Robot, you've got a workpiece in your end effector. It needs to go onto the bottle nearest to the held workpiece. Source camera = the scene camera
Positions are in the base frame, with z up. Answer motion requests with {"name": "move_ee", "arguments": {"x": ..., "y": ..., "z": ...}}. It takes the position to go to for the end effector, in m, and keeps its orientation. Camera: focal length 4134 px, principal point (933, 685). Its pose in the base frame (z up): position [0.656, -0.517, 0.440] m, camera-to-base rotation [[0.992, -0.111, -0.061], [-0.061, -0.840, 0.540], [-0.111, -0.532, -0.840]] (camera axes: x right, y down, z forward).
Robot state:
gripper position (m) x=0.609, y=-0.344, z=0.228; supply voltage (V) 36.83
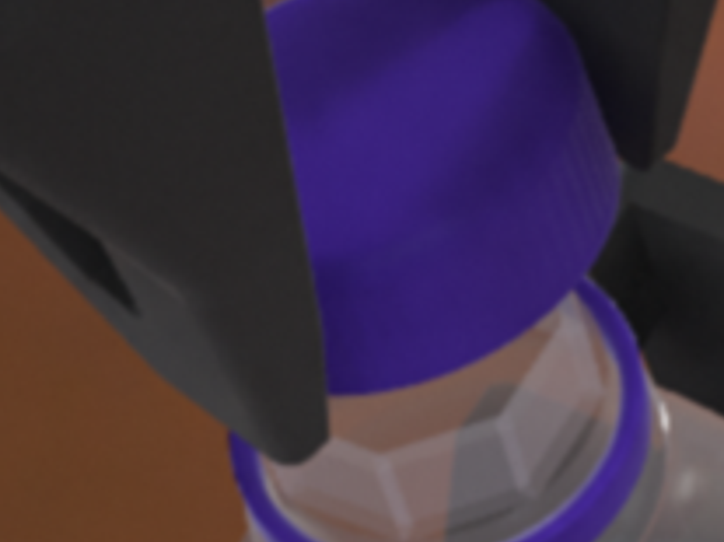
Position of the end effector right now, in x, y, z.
x=0.609, y=-0.344, z=0.228

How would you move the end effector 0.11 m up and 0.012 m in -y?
{"name": "move_ee", "arguments": {"x": 0.609, "y": -0.356, "z": 0.338}}

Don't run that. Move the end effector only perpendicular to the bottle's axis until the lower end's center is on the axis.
{"name": "move_ee", "arguments": {"x": 0.607, "y": -0.346, "z": 0.228}}
